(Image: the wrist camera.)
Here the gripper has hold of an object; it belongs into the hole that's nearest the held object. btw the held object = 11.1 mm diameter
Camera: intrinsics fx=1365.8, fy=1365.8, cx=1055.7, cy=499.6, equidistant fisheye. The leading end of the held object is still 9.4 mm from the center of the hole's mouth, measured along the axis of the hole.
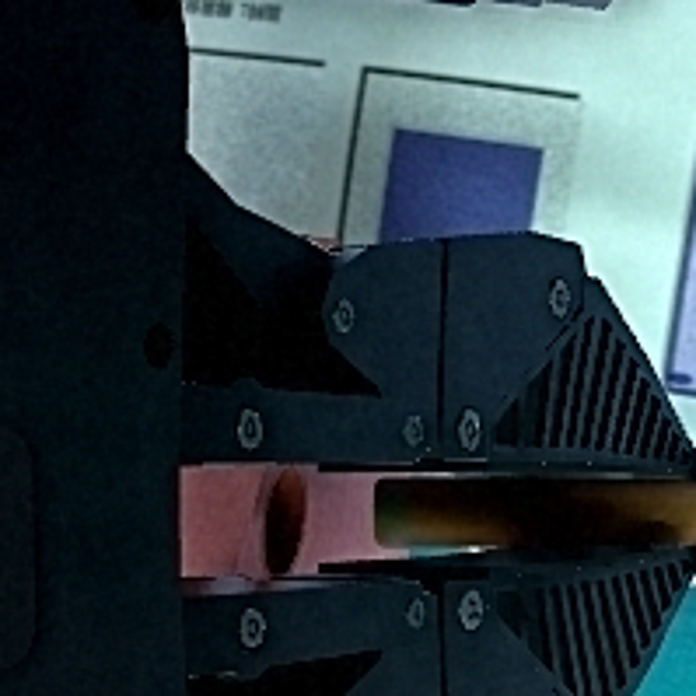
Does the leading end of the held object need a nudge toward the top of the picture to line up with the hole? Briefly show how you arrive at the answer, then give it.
Leading end at (374, 513), hole at (285, 522)
Gap along the axis ≈ 9.4 mm
Pushed straight in, it lands at (318, 504)
Its miss has a component of 22.1 px toward the top of the picture
Scale that way ≈ 6.7 px/mm
Offset = 22.1 / 6.7 = 3.3 mm
Final answer: No
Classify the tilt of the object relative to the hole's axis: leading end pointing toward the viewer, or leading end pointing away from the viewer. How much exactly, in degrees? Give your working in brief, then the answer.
If it were straight, the object would be seen about 74° from end-on
It's seen about 87° from end-on
Its back end leans 87 - 74 = 13° away from the viewer, so its leading end points toward the viewer
Final answer: 13° toward
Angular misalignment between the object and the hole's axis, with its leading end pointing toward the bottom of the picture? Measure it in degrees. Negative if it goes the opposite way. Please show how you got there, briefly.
Leading end at (374, 513)
30 mm back along its center line: (561, 512)
If it were straight, that would be at (558, 539)
The difference has a component of 28.2 px toward the top of the picture
At about 6.47 px/mm, that's 28.2 / 6.47 = 4.4 mm
Its back end leans asin(4.4 / 30) = 8° that way, so its leading end points toward the bottom of the picture
Final answer: +8
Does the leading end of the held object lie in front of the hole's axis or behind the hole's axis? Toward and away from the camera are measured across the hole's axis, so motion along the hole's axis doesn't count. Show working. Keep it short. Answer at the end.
Leading end at (374, 513), hole at (285, 522)
Gap along the axis ≈ 9.4 mm
Pushed straight in, it lands at (318, 504)
Its miss has a component of 31.0 px away from the viewer
Scale that way ≈ 2.07 px/mm
Offset = 31.0 / 2.07 = 15.0 mm
Final answer: Behind
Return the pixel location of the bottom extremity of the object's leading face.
(374, 549)
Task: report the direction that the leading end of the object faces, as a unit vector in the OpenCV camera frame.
[-0.90, 0.00, -0.43]
